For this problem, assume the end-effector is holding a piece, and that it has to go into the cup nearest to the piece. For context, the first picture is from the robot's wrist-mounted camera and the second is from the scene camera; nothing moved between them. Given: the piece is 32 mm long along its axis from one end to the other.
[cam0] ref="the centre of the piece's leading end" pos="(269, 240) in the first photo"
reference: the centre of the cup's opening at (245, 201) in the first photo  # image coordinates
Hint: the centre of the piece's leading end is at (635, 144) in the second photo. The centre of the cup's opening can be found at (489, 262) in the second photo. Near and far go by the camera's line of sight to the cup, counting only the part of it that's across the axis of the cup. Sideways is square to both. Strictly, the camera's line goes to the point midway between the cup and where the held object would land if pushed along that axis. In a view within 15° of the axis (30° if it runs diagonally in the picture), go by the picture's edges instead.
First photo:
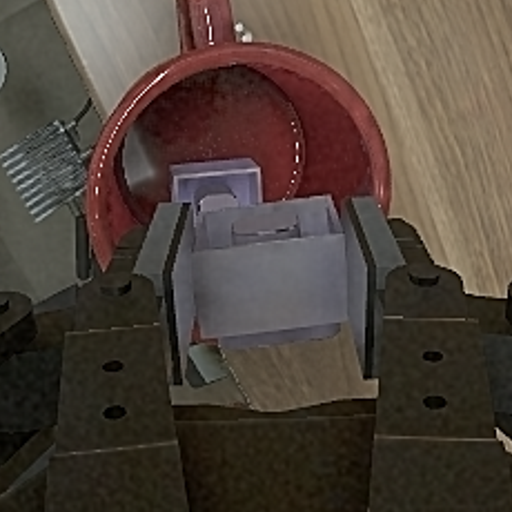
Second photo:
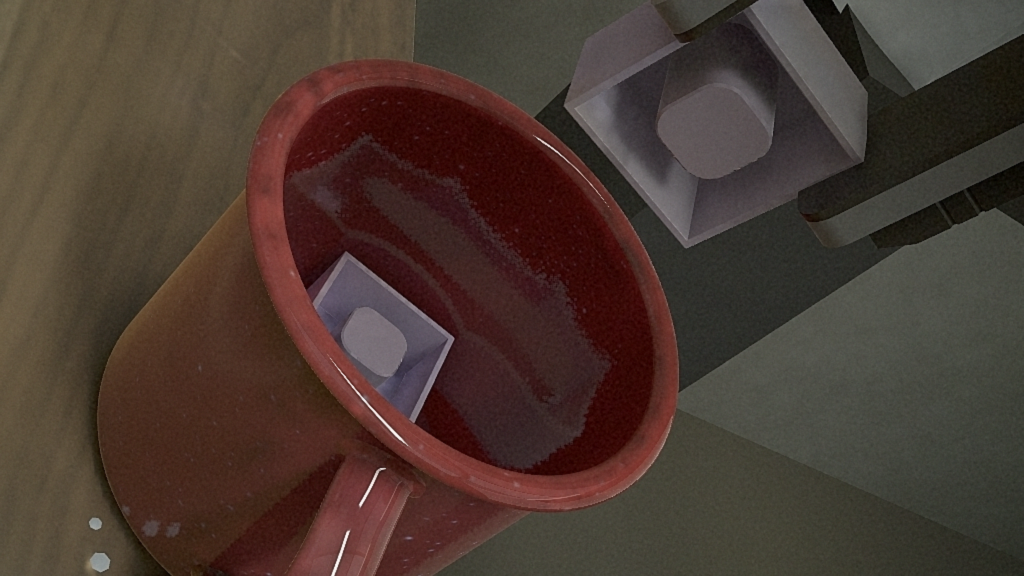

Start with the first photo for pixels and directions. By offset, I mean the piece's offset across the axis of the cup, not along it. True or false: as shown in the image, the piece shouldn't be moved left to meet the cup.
True
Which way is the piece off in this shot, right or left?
It's off to the left.
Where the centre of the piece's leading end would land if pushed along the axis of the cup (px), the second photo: (494, 265)
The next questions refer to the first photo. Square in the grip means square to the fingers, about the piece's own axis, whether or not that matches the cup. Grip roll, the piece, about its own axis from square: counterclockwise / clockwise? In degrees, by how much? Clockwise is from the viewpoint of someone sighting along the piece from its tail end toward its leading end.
Counterclockwise, 6°
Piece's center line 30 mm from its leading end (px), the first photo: (271, 284)
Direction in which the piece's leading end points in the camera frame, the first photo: [-0.04, -0.25, 0.97]
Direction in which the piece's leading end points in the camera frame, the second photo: [-0.74, 0.36, 0.56]
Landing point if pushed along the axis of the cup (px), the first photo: (242, 203)
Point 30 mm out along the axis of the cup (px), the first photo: (267, 230)
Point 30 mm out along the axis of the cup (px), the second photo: (598, 167)
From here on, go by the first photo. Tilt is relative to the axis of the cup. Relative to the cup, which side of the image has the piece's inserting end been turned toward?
Right
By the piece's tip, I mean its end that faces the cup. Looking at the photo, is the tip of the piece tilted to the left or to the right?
To the right.
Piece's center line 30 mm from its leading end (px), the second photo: (800, 55)
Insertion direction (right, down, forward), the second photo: [-0.60, 0.50, 0.62]
